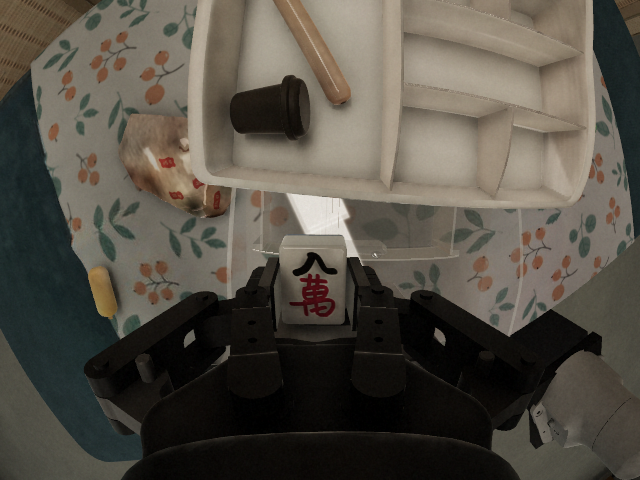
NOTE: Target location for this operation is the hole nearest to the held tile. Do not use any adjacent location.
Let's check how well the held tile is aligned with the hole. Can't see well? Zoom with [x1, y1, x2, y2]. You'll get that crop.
[220, 200, 410, 390]
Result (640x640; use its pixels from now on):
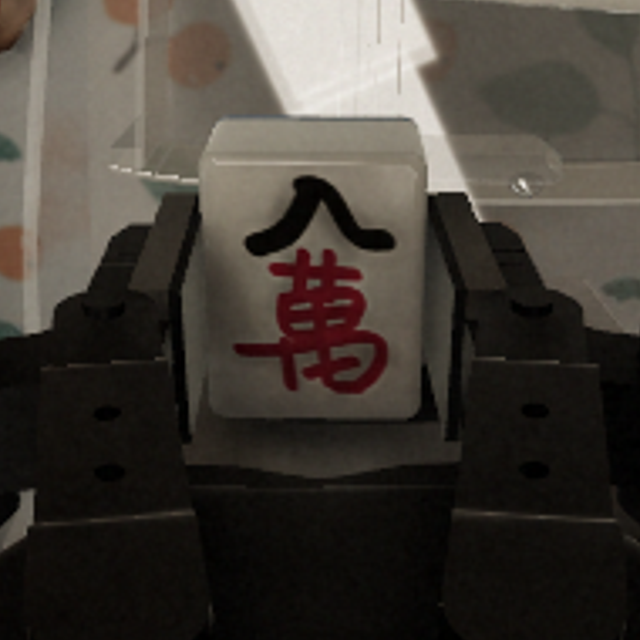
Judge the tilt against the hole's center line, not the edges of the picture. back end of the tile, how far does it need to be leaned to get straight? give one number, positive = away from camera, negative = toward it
+5°
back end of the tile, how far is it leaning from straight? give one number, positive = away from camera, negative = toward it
-5°
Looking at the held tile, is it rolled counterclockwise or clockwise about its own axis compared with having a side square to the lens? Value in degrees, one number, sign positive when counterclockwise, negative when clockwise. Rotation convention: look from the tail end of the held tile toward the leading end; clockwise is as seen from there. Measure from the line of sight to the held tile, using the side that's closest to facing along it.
-2
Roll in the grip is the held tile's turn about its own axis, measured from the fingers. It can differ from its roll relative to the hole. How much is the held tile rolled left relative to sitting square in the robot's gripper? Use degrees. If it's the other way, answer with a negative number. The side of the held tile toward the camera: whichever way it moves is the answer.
2
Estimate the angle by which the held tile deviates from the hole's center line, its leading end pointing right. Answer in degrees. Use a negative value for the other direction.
1
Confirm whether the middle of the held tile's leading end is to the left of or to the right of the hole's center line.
Left
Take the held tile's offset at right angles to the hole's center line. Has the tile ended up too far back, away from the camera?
No
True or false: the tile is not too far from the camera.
True
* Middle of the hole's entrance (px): (385, 391)
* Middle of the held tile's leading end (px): (316, 388)
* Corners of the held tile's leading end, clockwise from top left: (226, 355), (411, 357), (418, 423), (211, 420)
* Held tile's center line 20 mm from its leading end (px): (315, 275)
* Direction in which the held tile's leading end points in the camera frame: [0.00, 0.96, 0.28]
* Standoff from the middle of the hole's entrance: 2.6 mm
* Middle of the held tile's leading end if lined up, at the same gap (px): (386, 376)
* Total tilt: 6 degrees
